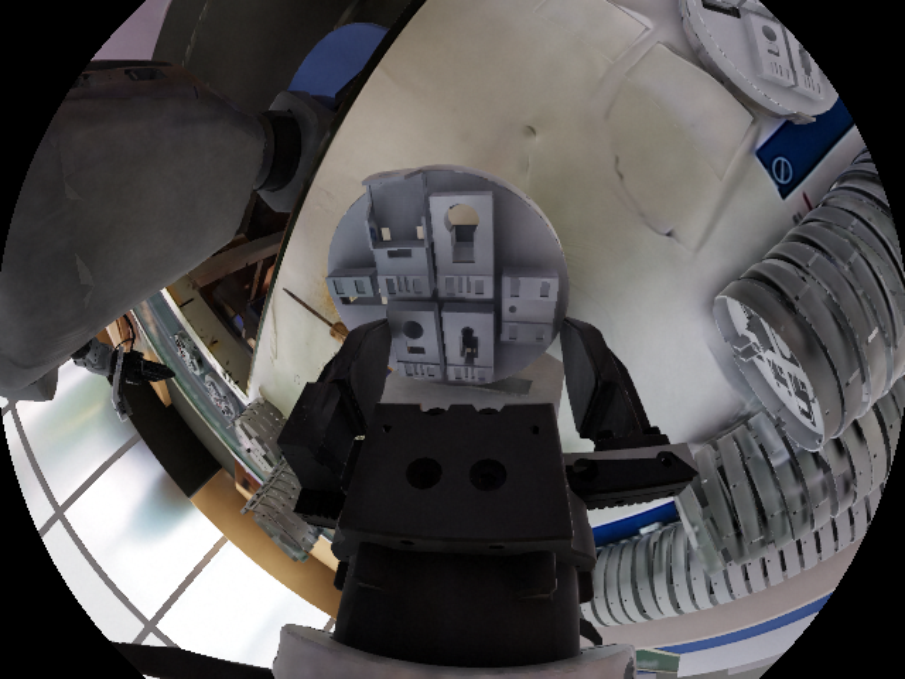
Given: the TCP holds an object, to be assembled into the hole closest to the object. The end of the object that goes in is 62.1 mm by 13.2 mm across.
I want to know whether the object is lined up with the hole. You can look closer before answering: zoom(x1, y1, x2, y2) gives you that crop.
zoom(300, 130, 640, 470)
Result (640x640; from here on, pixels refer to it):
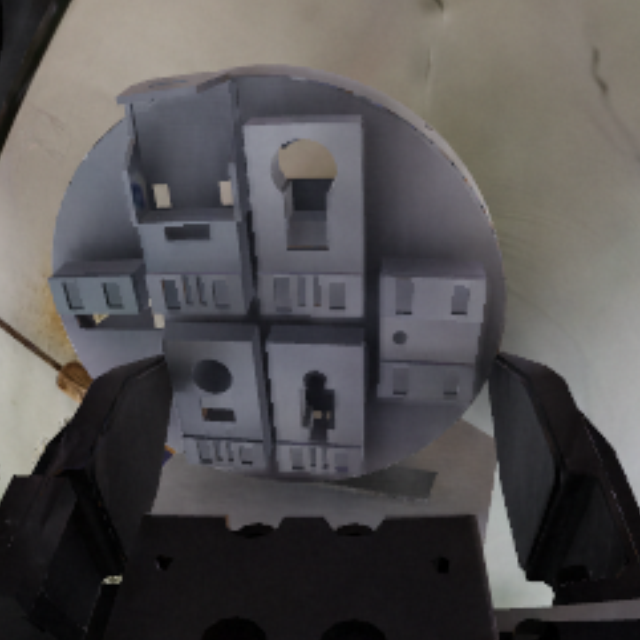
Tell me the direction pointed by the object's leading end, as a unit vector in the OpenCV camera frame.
[0.07, 0.79, 0.62]
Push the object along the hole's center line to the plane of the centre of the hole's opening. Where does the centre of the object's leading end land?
(287, 470)
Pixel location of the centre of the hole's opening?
(322, 470)
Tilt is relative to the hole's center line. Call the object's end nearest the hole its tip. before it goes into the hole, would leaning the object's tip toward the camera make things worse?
no
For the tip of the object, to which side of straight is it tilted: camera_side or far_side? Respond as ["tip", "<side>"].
["tip", "far_side"]
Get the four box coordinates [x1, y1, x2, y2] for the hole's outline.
[213, 442, 437, 503]
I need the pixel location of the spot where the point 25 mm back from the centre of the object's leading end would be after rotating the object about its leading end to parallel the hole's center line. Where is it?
(278, 389)
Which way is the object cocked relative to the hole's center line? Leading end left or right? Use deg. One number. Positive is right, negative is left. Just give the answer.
-0.7
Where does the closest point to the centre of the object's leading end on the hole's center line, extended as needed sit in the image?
(322, 466)
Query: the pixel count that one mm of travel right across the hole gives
3.5
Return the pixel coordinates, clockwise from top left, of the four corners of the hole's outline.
(234, 442), (437, 472), (428, 503), (213, 468)
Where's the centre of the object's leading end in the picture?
(286, 466)
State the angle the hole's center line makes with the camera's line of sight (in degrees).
54.0
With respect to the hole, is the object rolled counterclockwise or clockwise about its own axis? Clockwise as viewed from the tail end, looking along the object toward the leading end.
Counterclockwise
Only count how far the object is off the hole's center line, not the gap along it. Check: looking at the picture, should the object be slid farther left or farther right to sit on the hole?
Farther right
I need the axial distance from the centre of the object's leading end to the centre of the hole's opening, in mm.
1.4
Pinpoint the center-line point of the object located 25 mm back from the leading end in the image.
(279, 397)
